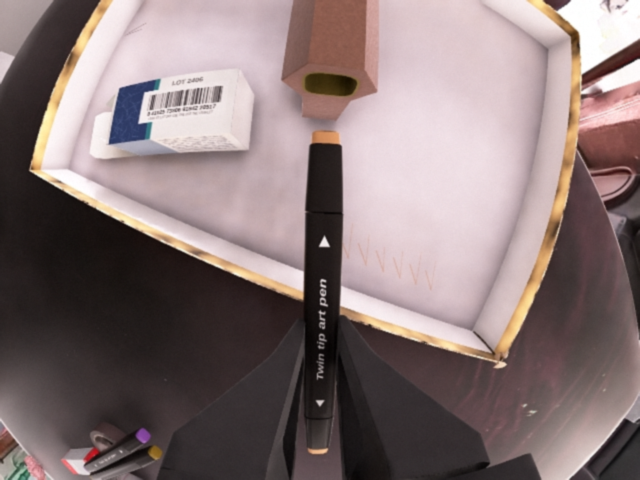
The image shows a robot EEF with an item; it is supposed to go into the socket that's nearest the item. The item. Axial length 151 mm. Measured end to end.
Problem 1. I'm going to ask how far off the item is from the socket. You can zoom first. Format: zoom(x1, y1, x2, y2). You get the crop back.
zoom(200, 20, 480, 300)
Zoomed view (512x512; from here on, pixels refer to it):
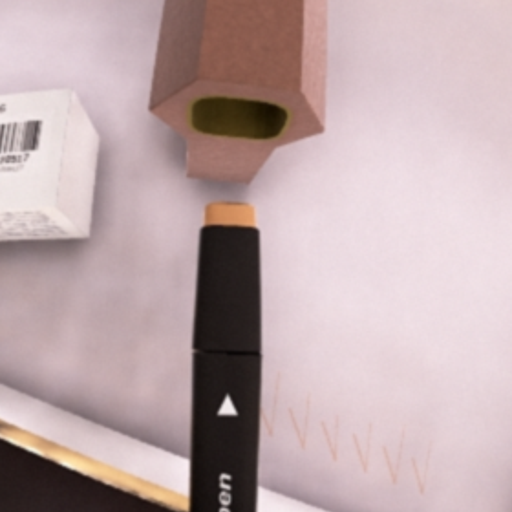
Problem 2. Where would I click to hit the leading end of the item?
(229, 207)
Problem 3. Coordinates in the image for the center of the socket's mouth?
(238, 119)
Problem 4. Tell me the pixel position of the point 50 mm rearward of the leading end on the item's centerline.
(223, 447)
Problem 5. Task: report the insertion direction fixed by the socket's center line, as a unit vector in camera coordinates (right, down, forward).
[0.08, -0.99, -0.12]
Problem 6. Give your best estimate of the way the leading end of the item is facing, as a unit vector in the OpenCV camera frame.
[0.02, -0.99, -0.13]
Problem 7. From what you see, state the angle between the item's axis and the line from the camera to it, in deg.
75°
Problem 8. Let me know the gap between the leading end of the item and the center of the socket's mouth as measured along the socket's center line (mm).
20 mm
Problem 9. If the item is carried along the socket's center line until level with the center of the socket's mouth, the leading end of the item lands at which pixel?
(236, 120)
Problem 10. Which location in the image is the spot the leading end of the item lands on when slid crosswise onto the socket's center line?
(230, 207)
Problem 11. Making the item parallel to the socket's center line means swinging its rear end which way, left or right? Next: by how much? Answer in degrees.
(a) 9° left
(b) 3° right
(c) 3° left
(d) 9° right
c
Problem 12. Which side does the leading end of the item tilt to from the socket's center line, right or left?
Left
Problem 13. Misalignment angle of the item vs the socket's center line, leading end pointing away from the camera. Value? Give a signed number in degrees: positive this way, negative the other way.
-1
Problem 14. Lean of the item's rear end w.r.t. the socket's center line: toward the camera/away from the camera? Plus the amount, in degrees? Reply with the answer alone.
Away, 1°
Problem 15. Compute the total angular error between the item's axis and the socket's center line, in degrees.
3°
